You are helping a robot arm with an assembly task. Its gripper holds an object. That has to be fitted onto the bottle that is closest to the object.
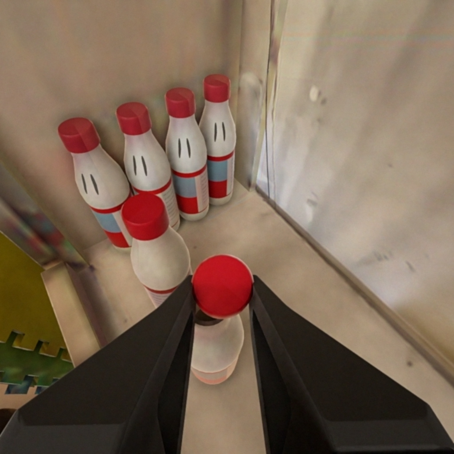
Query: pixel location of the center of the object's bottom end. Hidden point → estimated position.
(222, 288)

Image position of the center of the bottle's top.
(207, 301)

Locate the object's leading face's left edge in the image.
(193, 289)

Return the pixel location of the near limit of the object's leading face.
(223, 319)

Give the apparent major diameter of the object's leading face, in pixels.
59 px

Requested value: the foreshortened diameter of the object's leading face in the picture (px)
57 px

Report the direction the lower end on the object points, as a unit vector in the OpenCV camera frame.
[-0.02, 0.35, 0.94]

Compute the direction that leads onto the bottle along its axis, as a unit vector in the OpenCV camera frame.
[-0.03, 0.59, 0.81]

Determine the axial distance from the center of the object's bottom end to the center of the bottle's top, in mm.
5.2 mm

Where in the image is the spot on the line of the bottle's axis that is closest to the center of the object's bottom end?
(207, 297)

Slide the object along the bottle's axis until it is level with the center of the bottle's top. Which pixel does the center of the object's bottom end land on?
(222, 293)

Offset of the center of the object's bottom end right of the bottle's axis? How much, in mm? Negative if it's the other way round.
6.6

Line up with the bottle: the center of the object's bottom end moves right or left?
left

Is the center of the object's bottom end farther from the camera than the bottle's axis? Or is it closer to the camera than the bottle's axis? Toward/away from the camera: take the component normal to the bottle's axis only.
farther

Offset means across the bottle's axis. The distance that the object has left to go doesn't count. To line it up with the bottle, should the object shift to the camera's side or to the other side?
the camera's side

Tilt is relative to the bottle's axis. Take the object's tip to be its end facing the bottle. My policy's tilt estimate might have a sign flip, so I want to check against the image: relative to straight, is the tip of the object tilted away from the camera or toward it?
The tip is tilted away from the camera.

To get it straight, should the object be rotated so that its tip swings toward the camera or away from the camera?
Toward the camera
